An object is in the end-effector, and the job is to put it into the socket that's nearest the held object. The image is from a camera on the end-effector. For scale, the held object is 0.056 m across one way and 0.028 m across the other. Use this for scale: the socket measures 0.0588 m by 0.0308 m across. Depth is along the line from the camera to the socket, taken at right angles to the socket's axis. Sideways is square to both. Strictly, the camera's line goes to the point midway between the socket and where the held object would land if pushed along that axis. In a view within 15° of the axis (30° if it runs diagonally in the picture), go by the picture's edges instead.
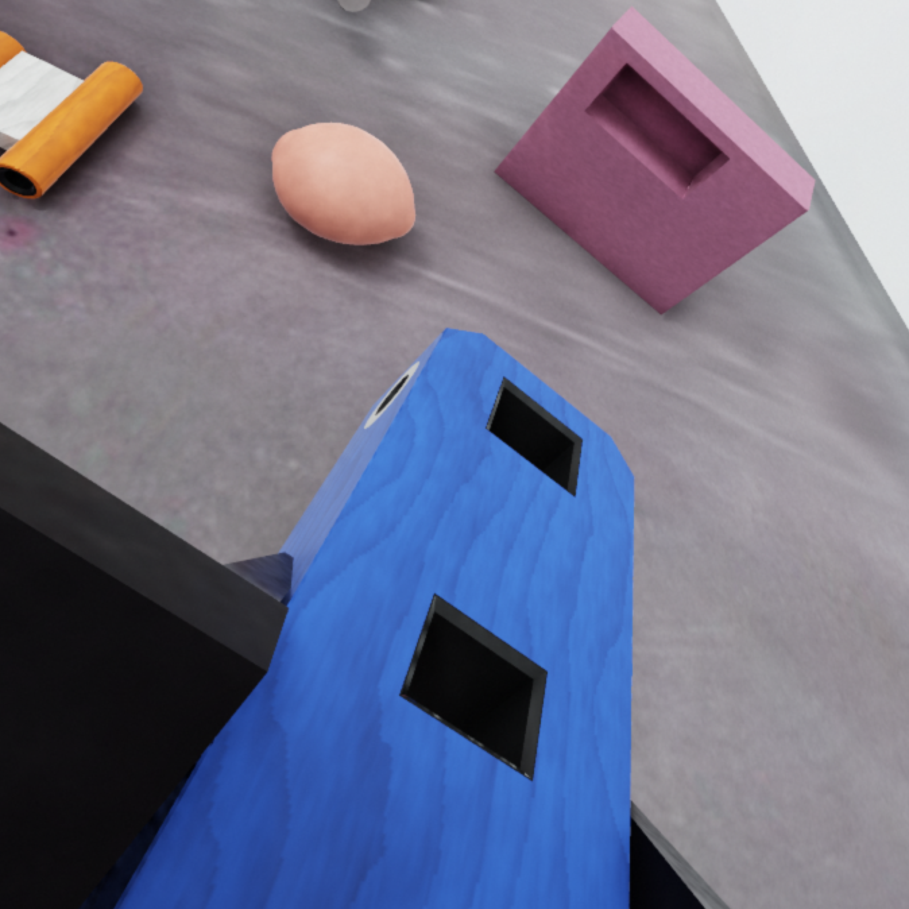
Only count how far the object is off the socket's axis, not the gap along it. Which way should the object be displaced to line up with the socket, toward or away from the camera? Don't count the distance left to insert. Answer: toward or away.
away

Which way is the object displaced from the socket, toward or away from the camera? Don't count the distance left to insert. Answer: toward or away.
toward

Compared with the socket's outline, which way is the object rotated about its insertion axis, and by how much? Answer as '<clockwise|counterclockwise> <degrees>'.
clockwise 2

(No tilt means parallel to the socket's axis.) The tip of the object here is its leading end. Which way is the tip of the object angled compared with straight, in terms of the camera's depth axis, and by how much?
Away from the camera, 22°

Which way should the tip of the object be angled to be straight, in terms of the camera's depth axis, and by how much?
Toward the camera, 22°

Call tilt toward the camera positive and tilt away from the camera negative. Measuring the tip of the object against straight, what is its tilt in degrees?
-22°

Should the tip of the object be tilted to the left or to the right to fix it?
The tip should be tilted to the right.

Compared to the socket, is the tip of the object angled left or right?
Left.

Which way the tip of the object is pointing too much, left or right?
It points too much to the left.

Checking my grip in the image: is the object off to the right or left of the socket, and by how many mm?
Right, 6.5 mm
